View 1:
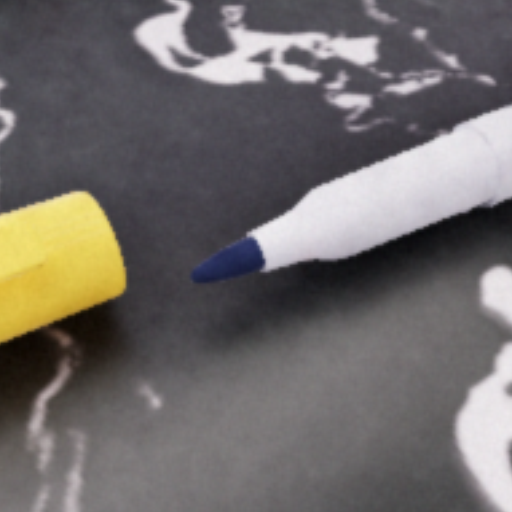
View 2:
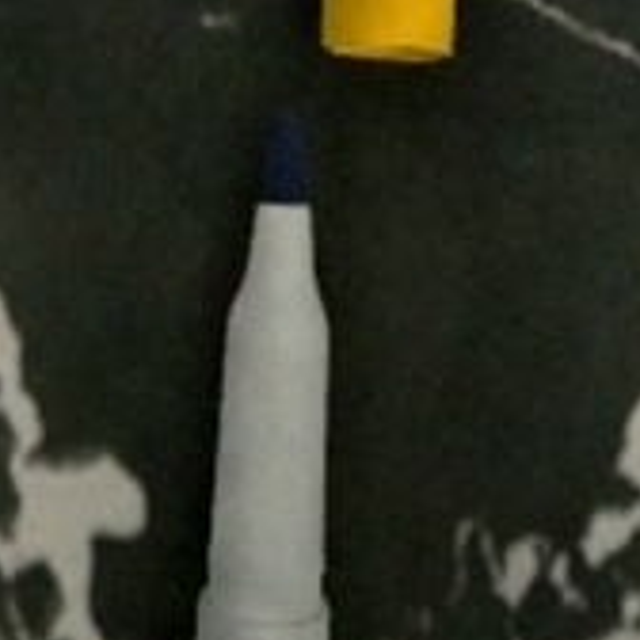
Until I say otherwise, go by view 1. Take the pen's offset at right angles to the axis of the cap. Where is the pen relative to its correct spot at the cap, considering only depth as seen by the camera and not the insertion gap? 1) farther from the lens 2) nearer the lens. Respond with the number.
2

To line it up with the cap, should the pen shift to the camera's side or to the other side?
the other side

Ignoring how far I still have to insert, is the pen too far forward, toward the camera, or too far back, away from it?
It's too far forward.

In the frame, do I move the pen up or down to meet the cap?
up
